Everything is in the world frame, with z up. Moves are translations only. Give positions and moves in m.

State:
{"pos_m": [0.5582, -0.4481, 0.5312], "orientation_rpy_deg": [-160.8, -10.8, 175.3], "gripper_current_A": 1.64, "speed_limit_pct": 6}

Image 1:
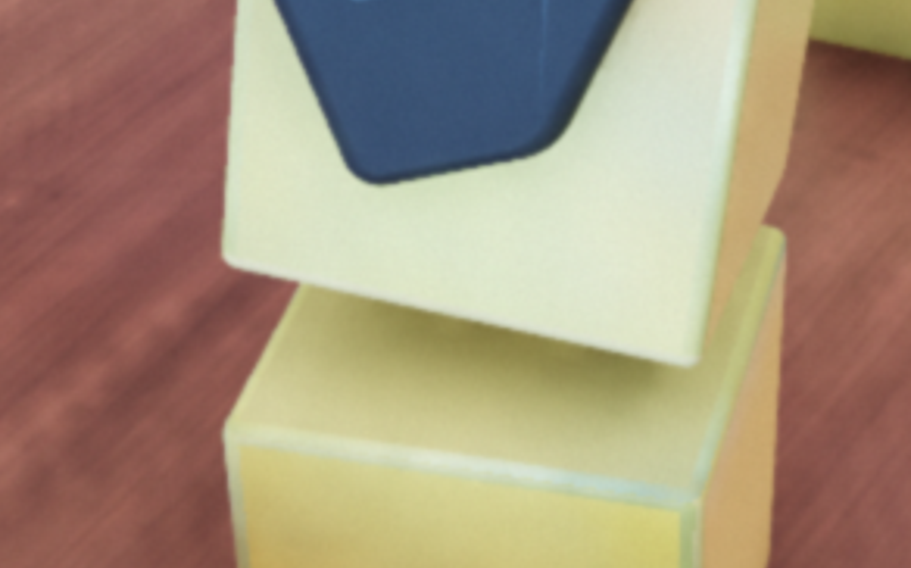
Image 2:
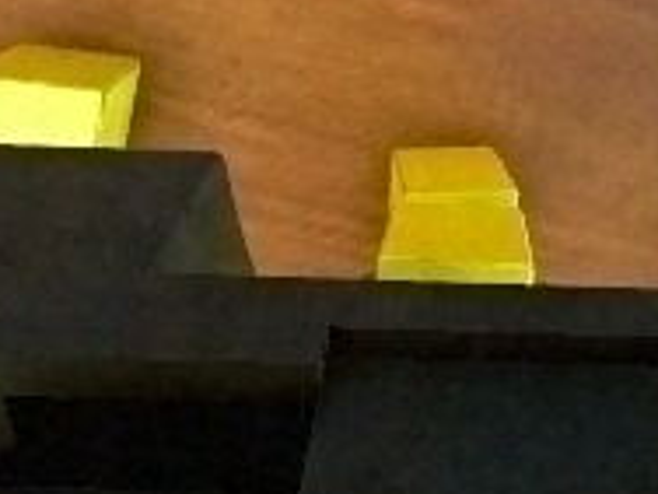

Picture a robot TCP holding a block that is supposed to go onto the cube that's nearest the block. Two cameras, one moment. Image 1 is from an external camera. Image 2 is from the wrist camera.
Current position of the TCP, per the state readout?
[0.5582, -0.4481, 0.5312]
